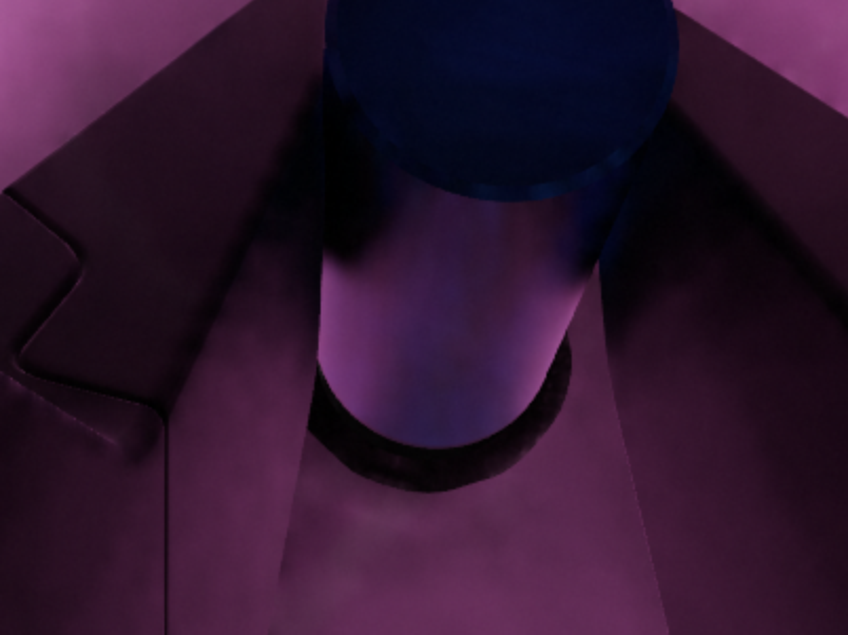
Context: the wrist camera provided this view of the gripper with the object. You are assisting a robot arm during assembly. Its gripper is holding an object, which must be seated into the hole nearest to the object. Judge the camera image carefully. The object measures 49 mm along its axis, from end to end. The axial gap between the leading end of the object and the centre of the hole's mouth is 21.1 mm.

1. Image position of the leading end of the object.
(433, 329)

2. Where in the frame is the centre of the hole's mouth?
(426, 348)

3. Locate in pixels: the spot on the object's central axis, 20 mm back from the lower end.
(454, 234)

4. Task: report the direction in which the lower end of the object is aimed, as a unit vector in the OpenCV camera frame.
[-0.03, 0.47, 0.88]

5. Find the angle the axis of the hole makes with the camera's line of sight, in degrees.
16

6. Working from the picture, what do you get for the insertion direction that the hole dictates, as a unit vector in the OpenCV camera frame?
[-0.02, 0.48, 0.88]

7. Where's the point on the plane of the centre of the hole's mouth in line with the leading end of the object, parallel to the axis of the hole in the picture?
(417, 407)

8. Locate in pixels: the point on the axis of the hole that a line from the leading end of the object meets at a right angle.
(444, 263)

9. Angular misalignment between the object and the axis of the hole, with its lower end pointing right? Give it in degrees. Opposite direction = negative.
0

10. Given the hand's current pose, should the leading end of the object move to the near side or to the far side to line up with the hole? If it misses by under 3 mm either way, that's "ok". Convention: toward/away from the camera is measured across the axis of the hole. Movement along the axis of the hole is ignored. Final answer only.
Far side

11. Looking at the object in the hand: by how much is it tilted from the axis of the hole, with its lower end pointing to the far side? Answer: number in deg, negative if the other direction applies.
0
